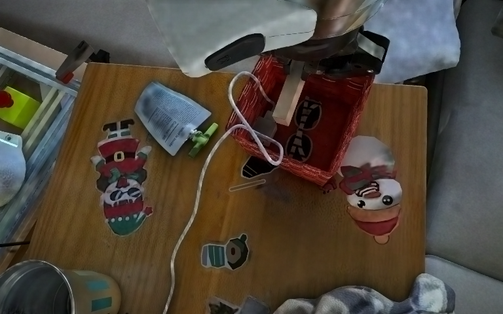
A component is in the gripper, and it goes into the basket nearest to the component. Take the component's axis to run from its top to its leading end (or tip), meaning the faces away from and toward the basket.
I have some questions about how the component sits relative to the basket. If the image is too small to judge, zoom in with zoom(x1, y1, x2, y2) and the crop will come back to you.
zoom(150, 0, 440, 290)
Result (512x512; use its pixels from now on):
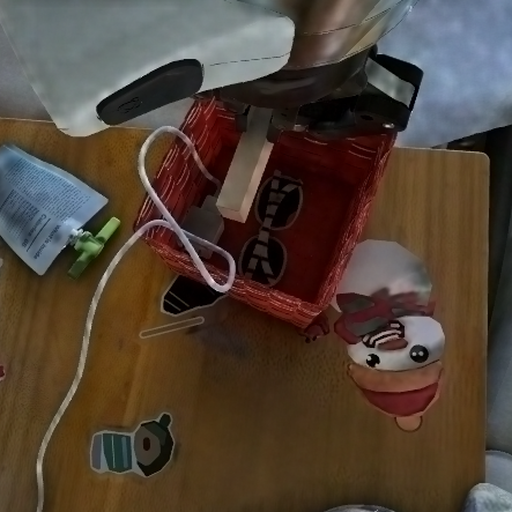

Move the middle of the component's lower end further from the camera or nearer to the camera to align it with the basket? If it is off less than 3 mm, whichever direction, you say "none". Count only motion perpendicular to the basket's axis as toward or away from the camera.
Nearer

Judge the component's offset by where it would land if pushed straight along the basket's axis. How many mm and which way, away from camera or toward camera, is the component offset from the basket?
6.9 mm away from the camera.

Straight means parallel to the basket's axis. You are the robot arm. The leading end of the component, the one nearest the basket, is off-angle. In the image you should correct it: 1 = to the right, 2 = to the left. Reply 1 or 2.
2

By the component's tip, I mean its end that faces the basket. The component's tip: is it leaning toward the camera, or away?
away

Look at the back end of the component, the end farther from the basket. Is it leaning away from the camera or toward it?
Toward it

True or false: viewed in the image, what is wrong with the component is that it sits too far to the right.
False

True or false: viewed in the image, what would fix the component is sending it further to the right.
True

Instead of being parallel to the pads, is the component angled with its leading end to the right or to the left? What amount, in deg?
Right, 10°

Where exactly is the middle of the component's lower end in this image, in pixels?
[254, 163]

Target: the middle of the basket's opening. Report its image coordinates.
[263, 185]

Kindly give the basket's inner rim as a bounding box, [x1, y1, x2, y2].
[133, 76, 395, 310]

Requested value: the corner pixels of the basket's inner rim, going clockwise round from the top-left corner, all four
[212, 76], [395, 135], [323, 310], [133, 235]

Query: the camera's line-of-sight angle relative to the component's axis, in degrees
22°

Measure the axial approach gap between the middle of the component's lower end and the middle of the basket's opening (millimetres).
16.2 mm

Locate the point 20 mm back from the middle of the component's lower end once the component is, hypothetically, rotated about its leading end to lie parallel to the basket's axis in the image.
[254, 147]

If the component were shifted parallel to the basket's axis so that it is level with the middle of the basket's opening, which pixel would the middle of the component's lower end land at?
[254, 175]

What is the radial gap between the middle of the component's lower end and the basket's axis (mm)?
9.1 mm
